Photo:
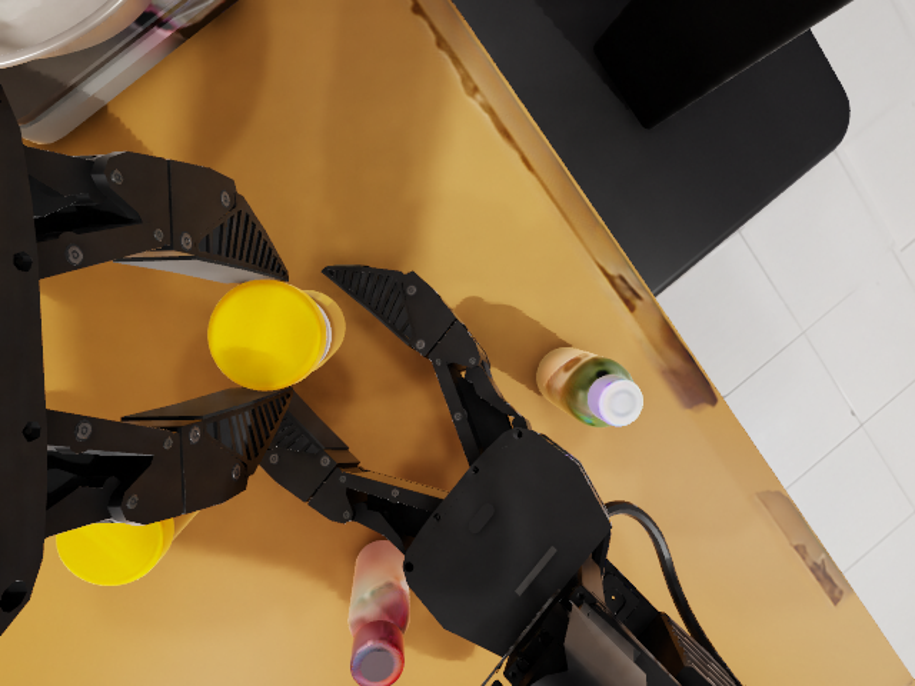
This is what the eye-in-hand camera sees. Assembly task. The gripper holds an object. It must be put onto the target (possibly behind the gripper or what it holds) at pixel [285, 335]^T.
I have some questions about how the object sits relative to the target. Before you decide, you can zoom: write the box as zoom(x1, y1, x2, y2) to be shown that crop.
zoom(210, 230, 390, 410)
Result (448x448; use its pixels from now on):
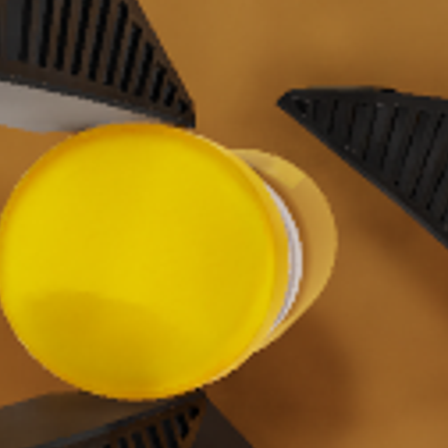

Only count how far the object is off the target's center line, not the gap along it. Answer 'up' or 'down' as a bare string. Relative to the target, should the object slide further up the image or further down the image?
down

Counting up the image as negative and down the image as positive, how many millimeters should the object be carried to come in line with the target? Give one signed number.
+1.6 mm

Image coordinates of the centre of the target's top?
(186, 263)

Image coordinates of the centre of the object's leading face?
(157, 261)

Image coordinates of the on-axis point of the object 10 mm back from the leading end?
(137, 261)

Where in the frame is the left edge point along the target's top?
(73, 264)

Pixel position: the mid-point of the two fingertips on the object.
(126, 261)

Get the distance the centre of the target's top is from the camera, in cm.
22.9 cm

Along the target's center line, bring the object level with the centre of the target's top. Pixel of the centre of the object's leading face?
(176, 254)

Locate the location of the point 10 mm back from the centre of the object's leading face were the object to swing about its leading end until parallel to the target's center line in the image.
(142, 266)
